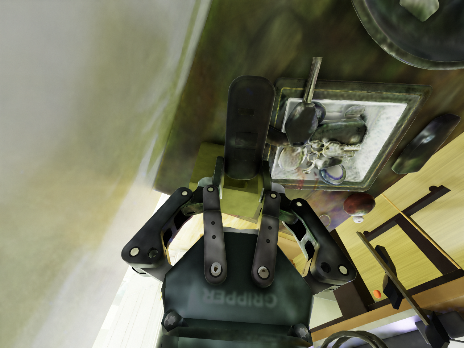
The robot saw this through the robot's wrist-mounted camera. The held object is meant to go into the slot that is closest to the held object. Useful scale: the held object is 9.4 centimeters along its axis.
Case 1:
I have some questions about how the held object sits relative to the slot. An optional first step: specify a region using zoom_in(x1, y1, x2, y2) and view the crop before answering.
zoom_in(150, 80, 350, 280)
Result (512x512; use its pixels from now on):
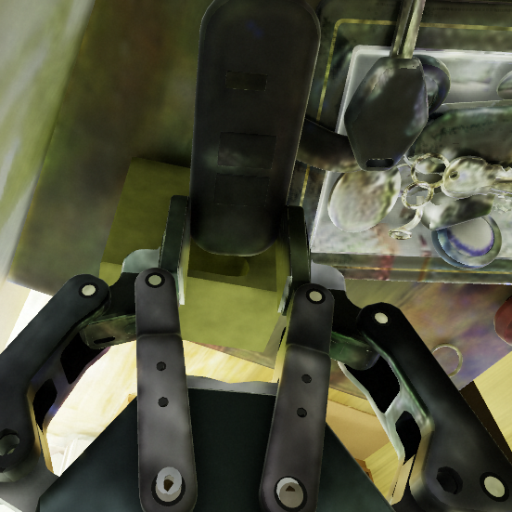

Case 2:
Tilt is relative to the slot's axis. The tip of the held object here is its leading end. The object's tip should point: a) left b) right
a
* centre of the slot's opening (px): [204, 259]
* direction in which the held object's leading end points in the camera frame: [-0.08, 0.80, 0.59]
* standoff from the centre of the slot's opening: 7.3 mm
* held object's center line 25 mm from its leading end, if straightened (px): [247, 198]
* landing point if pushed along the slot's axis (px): [226, 264]
